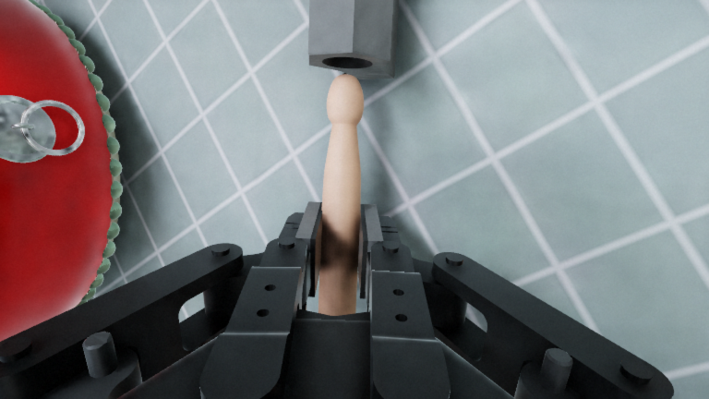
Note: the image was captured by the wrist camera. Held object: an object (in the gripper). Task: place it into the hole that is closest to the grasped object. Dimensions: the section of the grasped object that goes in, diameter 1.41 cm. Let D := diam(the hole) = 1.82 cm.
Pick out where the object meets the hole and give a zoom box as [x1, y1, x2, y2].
[250, 20, 450, 220]
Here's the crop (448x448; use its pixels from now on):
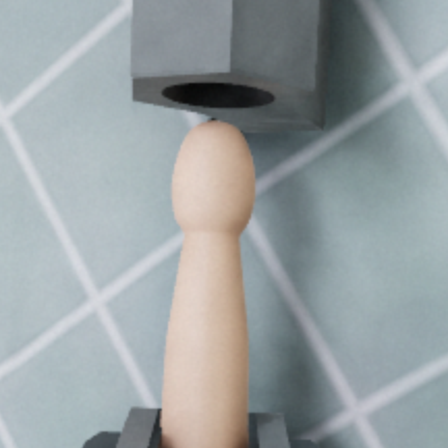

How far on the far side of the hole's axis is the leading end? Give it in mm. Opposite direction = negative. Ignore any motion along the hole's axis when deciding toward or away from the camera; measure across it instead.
+3.0

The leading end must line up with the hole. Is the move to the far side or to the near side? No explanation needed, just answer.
near side

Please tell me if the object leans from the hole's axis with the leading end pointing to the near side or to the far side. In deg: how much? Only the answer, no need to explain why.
0°
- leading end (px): (216, 122)
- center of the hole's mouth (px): (218, 96)
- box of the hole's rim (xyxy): [161, 82, 274, 108]
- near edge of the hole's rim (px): (218, 82)
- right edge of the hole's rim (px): (275, 99)
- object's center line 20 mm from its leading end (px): (211, 246)
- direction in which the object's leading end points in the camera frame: [0.04, -0.99, -0.14]
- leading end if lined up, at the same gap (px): (217, 118)
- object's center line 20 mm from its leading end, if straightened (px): (211, 246)
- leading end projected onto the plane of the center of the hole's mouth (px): (217, 100)
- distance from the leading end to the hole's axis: 3.0 mm
